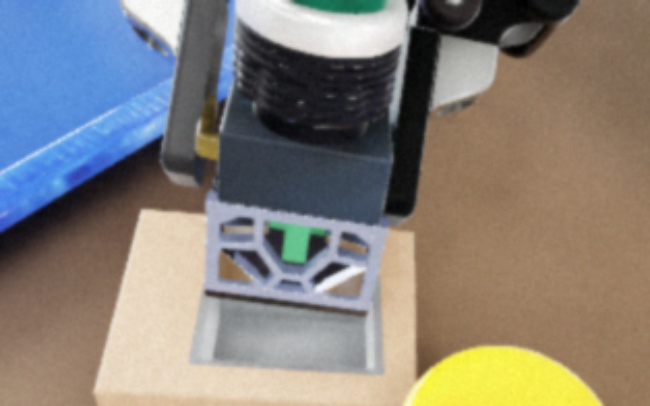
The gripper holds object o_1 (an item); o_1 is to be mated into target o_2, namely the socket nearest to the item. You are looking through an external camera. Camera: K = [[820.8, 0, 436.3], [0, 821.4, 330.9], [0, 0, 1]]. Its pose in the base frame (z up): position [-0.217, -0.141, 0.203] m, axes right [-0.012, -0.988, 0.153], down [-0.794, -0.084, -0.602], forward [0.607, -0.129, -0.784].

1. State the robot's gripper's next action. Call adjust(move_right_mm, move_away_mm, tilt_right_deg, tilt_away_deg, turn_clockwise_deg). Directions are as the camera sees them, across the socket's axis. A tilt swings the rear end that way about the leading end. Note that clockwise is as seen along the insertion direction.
adjust(0.6, -2.4, -5, -8, -1)
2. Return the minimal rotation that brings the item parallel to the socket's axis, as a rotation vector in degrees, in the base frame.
[-4, -8, 0]
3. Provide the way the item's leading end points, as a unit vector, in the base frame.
[-0.15, 0.07, -0.99]
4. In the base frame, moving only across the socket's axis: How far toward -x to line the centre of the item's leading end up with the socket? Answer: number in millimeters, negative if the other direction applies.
2.3
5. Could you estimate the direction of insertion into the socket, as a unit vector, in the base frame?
[0.00, 0.00, -1.00]
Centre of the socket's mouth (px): (292, 316)
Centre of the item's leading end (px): (291, 275)
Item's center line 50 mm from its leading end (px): (318, 72)
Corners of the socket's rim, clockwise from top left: (215, 266), (375, 278), (374, 369), (199, 359)
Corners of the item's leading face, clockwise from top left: (218, 233), (368, 255), (367, 319), (204, 298)
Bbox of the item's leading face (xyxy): [204, 233, 368, 319]
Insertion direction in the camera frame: [-0.15, 0.60, 0.78]
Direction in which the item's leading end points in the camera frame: [-0.22, 0.70, 0.67]
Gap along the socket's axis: 12.0 mm
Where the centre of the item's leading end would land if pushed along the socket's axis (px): (290, 308)
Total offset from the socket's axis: 2.4 mm
